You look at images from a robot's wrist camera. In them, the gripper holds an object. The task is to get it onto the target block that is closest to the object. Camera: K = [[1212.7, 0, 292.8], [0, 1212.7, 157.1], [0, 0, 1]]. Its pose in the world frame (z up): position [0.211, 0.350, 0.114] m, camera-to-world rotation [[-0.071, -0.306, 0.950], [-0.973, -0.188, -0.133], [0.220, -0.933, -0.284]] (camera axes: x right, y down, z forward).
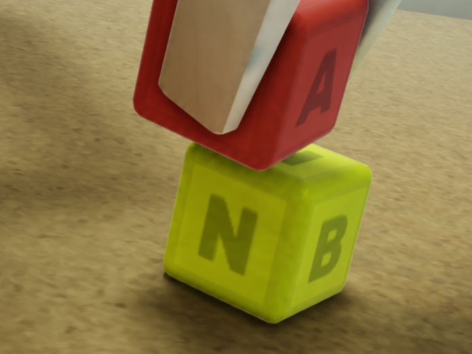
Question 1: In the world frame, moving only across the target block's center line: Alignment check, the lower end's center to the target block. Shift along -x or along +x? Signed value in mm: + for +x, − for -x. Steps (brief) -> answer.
Move right ≈ 12.3 mm, along [-0.11, -0.99, 0.00]
Move to the far side ≈ 18.8 mm, along [0.99, -0.11, 0.00]
x: 12.3 × -0.11 + 18.8 × 0.99 = 17.3 mm
Answer: 17.3
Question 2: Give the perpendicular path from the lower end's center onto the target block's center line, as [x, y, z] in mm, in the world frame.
[17.4, -14.2, 0.0]
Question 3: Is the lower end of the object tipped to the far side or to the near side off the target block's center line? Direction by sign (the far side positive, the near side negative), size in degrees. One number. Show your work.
Lower end at (233, 126)
10 mm back along its center line: (243, 84)
If it were straight, that would be at (243, 82)
The difference has a component of 1.5 px to the near side
At about 1.11 px/mm, that's 1.5 / 1.11 = 1.4 mm
Its back end leans asin(1.4 / 10) = 8° that way, so its lower end points to the far side
Answer: 8
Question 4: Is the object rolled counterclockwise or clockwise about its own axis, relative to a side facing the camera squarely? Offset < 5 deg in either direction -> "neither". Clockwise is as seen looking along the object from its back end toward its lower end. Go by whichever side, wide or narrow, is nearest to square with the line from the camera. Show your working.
Across its lower end, its midline runs from (171, 97) to (298, 156)
Square to the camera, that would run from (159, 107) to (307, 144)
So it's rolled about 26° clockwise
Answer: Clockwise
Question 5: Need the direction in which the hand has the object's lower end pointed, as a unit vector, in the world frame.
[0.14, 0.01, -0.99]
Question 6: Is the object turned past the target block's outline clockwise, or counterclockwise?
counterclockwise
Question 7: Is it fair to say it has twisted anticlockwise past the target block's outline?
Yes
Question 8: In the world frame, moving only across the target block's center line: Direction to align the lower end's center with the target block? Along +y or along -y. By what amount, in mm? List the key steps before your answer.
Move right ≈ 12.3 mm, along [-0.11, -0.99, 0.00]
Move to the far side ≈ 18.8 mm, along [0.99, -0.11, 0.00]
y: 12.3 × -0.99 + 18.8 × -0.11 = -14.2 mm
Answer: -y, 14.2 mm
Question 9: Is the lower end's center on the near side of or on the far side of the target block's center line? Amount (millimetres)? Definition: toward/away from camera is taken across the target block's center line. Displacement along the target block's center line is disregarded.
Near side, 18.8 mm
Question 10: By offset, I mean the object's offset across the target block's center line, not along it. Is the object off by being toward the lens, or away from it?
Toward the lens, 18.8 mm.
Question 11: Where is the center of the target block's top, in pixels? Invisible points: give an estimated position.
(283, 151)
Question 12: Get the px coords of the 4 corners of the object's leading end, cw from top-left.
(127, 115), (210, 81), (332, 136), (260, 178)
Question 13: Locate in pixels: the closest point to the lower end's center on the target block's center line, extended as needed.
(292, 116)
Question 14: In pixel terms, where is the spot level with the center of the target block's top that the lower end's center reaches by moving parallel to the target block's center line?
(225, 163)
